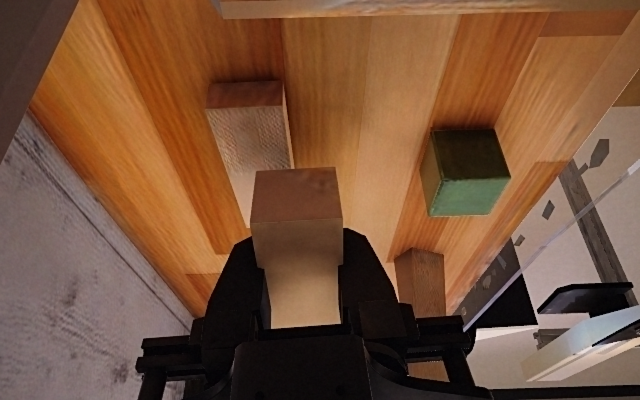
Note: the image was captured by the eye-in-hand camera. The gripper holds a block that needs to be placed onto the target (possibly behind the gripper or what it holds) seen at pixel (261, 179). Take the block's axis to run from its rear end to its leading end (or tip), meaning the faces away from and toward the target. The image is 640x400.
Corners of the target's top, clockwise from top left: (203, 109), (283, 105), (300, 227), (246, 229)
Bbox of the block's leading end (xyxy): [255, 165, 337, 281]
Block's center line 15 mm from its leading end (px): (301, 256)
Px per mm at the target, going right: 2.2
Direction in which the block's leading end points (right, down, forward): [-0.05, -0.62, 0.78]
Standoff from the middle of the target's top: 30 mm
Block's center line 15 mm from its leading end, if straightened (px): (301, 263)
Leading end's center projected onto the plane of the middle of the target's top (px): (300, 171)
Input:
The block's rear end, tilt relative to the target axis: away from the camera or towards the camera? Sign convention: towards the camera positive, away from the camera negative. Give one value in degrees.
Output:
+18.7
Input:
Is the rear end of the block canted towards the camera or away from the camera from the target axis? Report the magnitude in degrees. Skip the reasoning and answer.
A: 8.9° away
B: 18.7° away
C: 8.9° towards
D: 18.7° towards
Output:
D
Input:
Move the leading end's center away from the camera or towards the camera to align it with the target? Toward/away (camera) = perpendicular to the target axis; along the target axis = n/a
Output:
Away
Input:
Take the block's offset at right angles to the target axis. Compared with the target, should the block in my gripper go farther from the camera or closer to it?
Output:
It should go farther from the camera.
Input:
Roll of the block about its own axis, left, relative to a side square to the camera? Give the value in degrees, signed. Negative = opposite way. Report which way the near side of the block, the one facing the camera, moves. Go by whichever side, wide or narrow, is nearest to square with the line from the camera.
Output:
+2.8
